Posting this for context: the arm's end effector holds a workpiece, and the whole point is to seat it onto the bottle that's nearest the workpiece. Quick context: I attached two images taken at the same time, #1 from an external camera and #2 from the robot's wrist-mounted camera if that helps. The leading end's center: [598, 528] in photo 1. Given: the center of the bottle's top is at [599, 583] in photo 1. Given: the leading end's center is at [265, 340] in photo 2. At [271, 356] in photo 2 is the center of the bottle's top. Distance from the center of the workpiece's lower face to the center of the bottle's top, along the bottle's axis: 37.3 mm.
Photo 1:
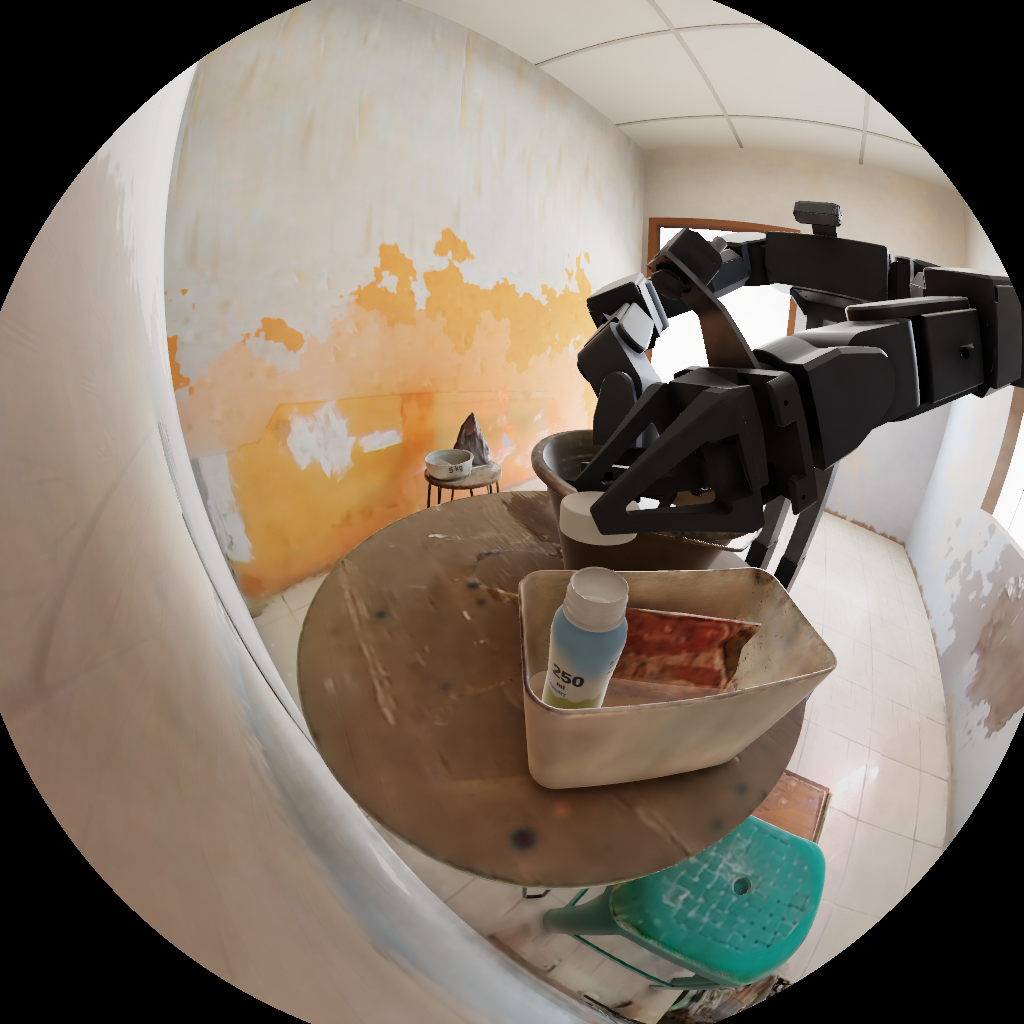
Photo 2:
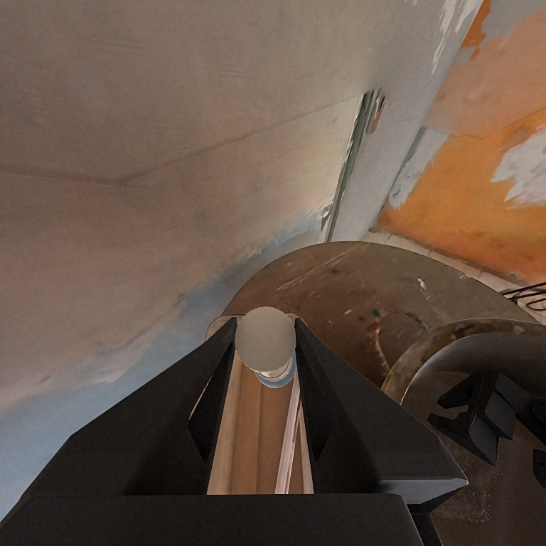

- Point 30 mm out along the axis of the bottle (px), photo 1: [608, 540]
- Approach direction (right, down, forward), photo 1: [-0.03, 0.88, 0.48]
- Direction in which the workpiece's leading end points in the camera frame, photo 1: [-0.01, 0.93, 0.36]
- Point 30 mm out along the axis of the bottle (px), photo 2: [267, 351]
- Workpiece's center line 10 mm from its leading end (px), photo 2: [265, 336]
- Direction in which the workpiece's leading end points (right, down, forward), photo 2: [-0.03, 0.57, 0.82]
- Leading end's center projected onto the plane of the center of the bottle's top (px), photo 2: [271, 348]
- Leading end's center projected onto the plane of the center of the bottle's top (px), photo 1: [588, 584]

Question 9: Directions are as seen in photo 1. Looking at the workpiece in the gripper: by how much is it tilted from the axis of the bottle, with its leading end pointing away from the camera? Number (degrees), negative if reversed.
-7

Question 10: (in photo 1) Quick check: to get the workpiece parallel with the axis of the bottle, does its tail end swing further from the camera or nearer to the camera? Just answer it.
Nearer

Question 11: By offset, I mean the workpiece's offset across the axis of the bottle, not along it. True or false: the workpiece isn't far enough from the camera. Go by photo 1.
True

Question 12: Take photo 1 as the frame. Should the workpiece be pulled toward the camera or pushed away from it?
pushed

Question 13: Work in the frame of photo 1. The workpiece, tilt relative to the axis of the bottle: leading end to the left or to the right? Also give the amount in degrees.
4° right
